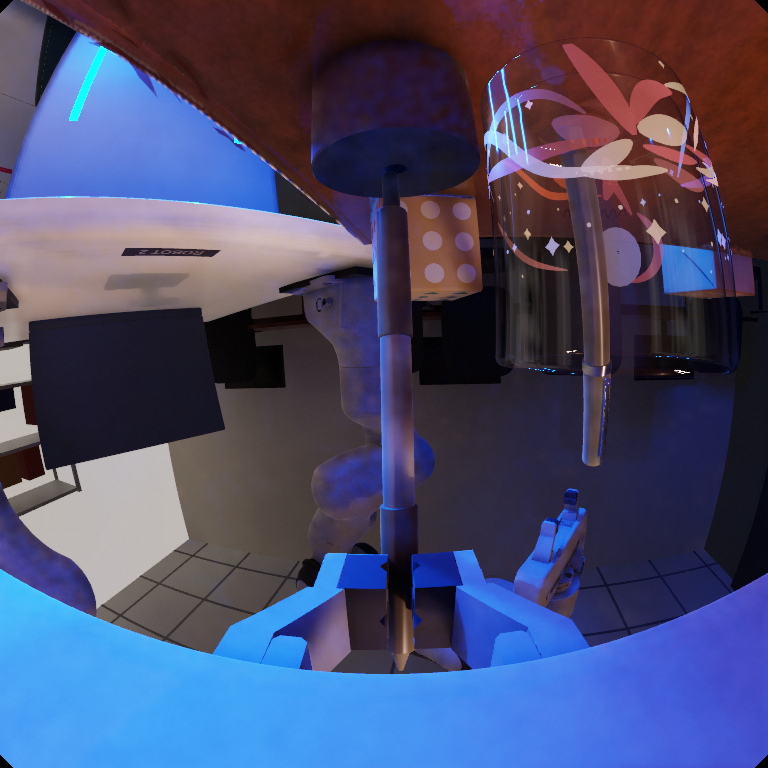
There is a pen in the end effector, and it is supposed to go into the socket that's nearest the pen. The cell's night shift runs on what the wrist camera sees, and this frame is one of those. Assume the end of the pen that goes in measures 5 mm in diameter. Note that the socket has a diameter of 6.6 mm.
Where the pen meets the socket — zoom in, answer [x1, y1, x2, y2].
[300, 110, 450, 260]
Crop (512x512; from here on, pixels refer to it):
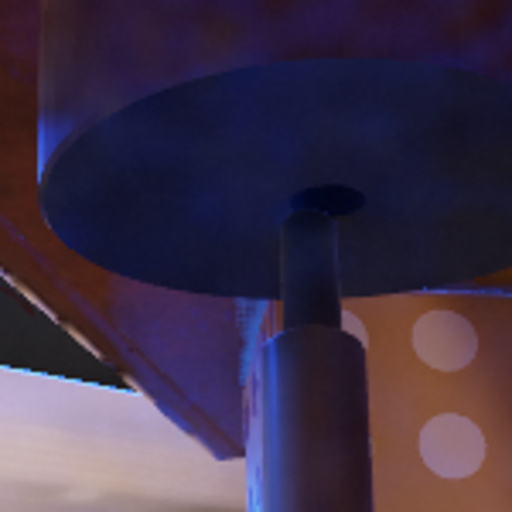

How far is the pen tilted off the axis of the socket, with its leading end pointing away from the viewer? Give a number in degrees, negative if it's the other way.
+14

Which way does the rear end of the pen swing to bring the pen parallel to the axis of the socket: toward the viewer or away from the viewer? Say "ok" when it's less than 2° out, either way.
Away

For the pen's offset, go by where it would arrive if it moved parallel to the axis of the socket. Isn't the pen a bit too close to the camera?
No
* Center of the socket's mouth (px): [327, 201]
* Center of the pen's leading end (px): [308, 223]
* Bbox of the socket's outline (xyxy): [288, 185, 366, 217]
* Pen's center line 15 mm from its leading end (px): [313, 359]
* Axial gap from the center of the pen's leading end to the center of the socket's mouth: 1 mm
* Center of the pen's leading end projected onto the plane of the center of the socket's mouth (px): [308, 214]
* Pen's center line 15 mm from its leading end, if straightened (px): [317, 377]
